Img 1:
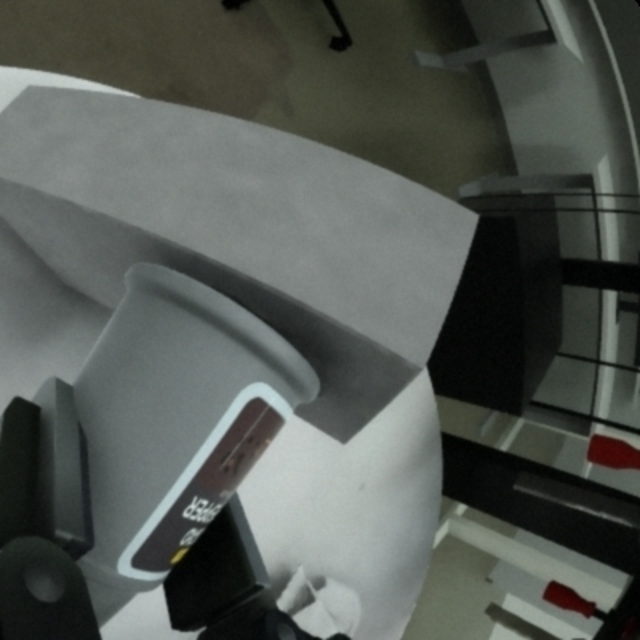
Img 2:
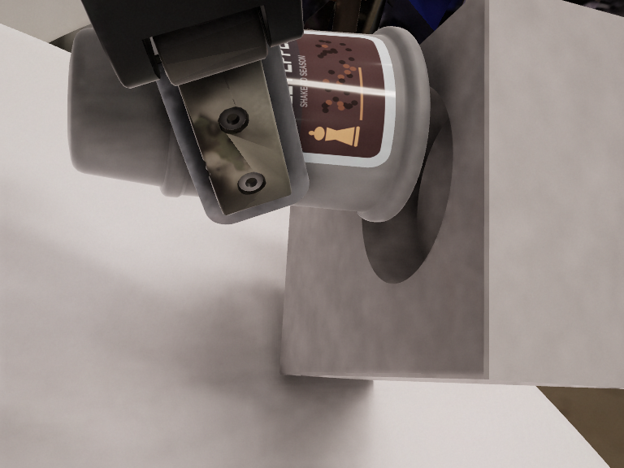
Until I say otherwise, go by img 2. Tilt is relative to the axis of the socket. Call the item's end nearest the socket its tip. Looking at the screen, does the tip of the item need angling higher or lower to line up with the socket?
Lower
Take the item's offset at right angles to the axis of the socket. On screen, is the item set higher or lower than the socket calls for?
higher
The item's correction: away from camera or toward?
Toward the camera.
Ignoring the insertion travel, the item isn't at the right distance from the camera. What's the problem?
It's too far from the camera.
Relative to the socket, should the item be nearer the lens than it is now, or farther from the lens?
Nearer
